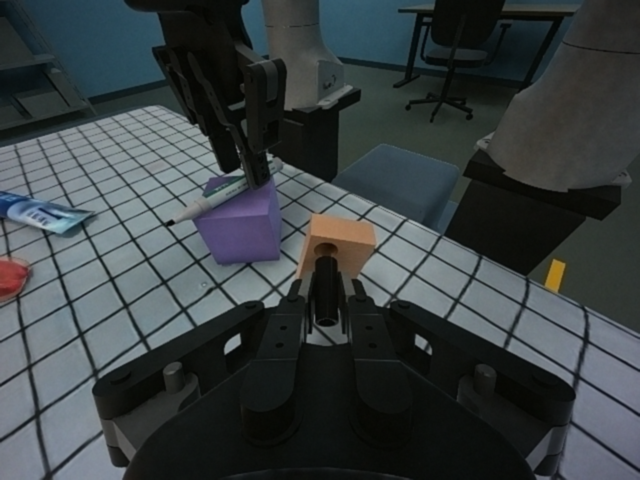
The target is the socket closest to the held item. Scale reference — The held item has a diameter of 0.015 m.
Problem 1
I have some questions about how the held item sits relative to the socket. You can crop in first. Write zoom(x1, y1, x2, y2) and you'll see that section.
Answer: zoom(250, 230, 370, 350)
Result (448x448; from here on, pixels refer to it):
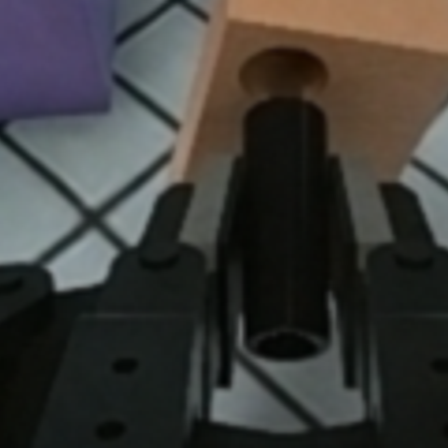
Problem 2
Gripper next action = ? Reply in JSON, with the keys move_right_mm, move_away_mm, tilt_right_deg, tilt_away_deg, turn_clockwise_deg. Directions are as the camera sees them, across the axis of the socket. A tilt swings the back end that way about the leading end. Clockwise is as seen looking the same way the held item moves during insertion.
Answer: {"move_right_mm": -0.1, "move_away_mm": -6.0, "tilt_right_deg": 0, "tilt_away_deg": -2, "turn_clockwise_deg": 0}
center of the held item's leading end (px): (285, 120)
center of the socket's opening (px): (283, 77)
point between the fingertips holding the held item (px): (287, 224)
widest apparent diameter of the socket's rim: 90 px
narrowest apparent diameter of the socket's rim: 58 px
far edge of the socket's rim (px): (284, 105)
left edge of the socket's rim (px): (238, 77)
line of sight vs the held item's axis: 54°
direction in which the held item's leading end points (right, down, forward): [0.01, -0.75, 0.66]
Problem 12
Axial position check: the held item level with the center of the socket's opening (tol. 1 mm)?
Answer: no
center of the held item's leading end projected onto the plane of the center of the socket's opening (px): (284, 98)
